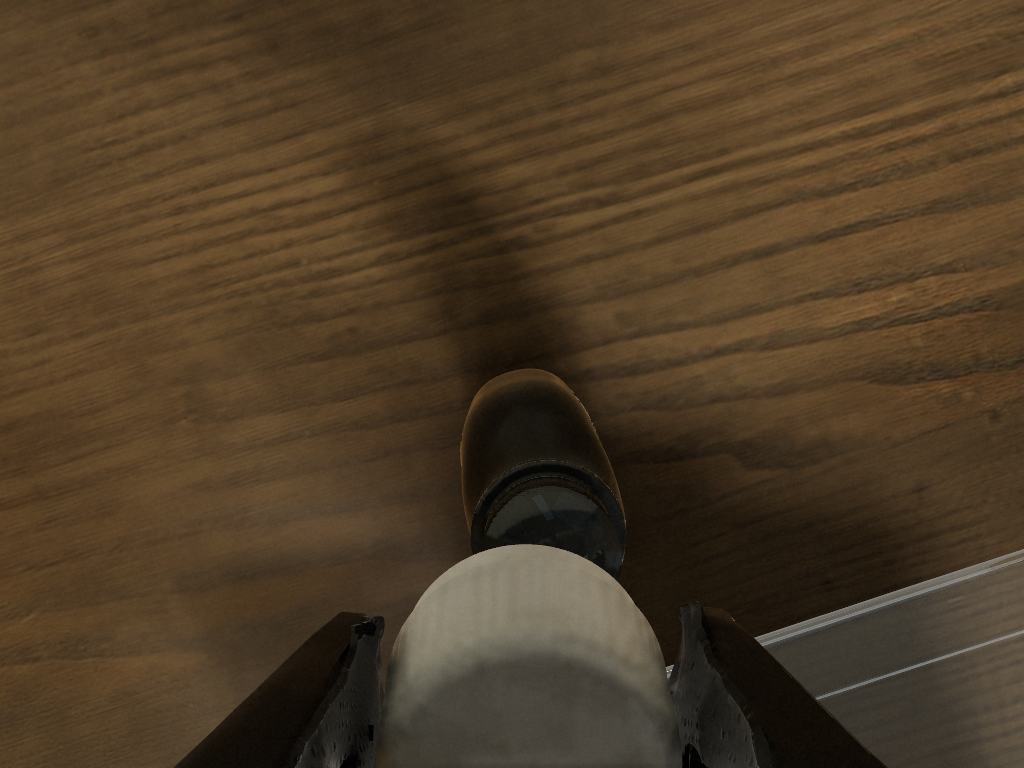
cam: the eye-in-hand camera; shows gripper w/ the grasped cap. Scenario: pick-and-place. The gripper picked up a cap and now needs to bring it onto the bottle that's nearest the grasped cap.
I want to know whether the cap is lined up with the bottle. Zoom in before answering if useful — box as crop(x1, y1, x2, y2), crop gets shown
crop(130, 248, 650, 768)
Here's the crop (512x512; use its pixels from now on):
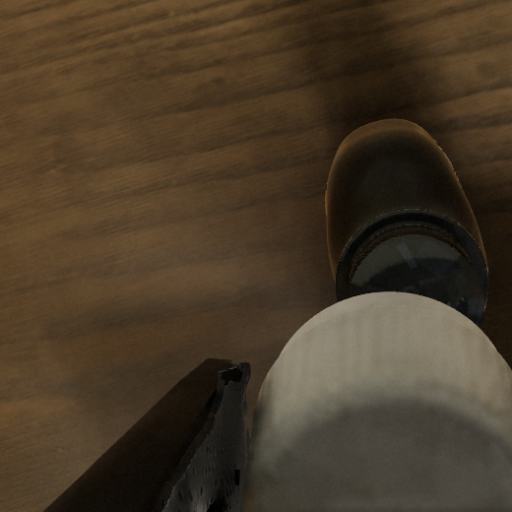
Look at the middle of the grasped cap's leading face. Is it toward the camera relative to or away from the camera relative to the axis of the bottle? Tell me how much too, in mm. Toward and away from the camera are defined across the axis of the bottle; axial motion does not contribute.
Toward, 2.2 mm
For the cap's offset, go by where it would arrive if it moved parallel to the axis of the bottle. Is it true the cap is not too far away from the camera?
Yes
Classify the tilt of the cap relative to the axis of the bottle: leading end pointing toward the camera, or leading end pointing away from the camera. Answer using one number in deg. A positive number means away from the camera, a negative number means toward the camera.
-8
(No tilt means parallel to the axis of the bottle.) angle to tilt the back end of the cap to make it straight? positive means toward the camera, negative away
+8°
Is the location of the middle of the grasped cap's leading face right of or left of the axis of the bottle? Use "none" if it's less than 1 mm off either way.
Left
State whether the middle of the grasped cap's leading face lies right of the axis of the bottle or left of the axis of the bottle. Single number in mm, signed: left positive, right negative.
5.0
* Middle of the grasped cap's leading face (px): (389, 403)
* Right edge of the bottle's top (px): (485, 300)
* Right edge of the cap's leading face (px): (510, 392)
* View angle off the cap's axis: 30 degrees
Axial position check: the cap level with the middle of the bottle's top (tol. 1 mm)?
No
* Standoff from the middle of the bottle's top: 46.3 mm
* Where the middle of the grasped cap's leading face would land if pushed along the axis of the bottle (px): (385, 297)
